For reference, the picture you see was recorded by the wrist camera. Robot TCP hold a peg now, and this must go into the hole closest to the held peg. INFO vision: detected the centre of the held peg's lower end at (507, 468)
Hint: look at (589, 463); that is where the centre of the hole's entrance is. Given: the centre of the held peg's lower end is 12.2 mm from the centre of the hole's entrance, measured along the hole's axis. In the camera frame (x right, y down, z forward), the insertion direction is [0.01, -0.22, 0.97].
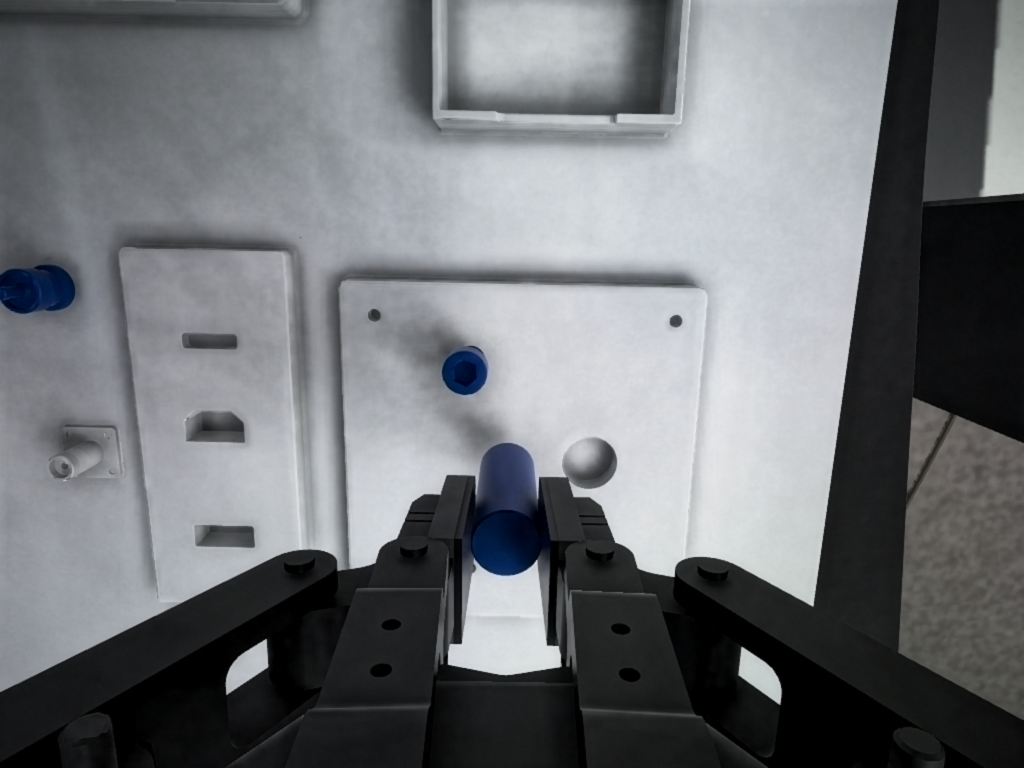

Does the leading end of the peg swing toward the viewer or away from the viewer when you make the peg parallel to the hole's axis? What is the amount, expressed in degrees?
0°

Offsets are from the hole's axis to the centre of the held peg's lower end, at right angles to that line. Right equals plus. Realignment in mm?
25.1 mm

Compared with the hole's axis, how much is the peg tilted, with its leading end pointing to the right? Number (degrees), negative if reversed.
-1

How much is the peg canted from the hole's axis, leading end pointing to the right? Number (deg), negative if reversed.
-1

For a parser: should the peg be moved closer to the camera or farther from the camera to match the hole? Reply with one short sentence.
It should be moved farther from the camera.

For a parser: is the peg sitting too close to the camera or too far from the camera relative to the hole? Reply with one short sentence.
It is too close to the camera.

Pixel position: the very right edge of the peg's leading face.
(534, 464)

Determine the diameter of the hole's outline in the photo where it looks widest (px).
55

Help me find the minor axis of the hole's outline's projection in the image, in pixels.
51

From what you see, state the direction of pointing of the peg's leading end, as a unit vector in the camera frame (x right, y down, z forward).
[0.00, -0.22, 0.98]

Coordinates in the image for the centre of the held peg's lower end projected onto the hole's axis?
(593, 477)

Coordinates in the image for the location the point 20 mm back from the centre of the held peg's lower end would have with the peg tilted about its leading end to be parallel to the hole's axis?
(505, 494)

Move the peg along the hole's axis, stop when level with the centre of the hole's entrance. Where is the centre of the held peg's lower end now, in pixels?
(507, 454)

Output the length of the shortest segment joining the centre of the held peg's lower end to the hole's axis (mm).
25.8
